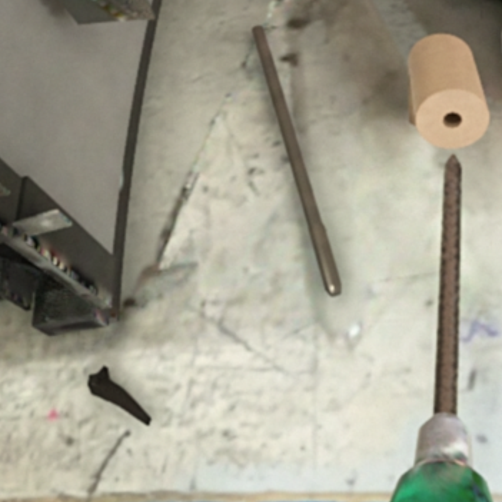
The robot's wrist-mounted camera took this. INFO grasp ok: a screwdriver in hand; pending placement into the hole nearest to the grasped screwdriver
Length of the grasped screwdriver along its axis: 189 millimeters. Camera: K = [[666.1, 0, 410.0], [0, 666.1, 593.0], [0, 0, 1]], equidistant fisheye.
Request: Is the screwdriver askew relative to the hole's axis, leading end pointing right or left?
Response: right
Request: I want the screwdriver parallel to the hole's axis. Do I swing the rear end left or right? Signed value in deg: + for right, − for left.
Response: 5.8
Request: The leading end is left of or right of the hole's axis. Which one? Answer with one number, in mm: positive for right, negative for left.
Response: -1.7
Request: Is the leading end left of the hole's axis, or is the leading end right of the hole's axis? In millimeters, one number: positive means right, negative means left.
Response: -1.7
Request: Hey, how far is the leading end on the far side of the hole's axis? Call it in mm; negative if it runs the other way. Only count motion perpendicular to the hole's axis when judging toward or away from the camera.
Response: -0.7
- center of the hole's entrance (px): (452, 120)
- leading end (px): (452, 156)
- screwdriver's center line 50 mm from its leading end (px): (450, 277)
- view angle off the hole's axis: 30.7 degrees
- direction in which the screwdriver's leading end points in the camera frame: [0.05, -0.95, 0.31]
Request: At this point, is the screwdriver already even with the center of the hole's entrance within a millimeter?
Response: no
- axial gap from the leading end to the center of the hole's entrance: 21.5 mm
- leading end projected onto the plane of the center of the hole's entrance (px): (446, 118)
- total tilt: 5.8 degrees
